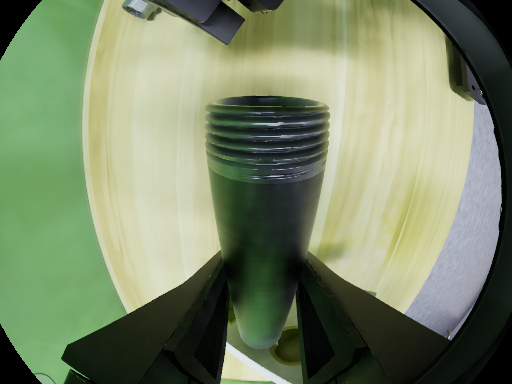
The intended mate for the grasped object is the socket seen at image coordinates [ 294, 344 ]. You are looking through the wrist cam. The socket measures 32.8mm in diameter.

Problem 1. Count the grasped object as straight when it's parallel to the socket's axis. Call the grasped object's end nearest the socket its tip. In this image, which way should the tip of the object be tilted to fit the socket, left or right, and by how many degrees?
Right, 7 degrees
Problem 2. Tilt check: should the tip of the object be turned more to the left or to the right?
right
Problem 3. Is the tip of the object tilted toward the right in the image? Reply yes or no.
no
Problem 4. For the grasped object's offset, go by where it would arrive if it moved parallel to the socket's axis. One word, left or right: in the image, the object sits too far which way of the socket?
left
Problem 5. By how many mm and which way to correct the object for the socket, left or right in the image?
23.5 mm right
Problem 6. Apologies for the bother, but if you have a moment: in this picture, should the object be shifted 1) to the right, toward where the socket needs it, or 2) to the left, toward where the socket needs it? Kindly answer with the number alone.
1
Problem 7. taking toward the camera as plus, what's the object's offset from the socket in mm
-10.4 mm
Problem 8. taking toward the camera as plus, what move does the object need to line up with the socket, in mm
+10.4 mm
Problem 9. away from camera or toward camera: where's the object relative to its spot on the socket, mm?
away from camera, 10.4 mm
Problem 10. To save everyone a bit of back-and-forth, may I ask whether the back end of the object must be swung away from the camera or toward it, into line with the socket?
Away
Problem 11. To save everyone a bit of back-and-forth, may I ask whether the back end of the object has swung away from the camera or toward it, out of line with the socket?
Toward
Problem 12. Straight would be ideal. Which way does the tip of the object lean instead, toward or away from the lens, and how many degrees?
Away from the lens, 16°
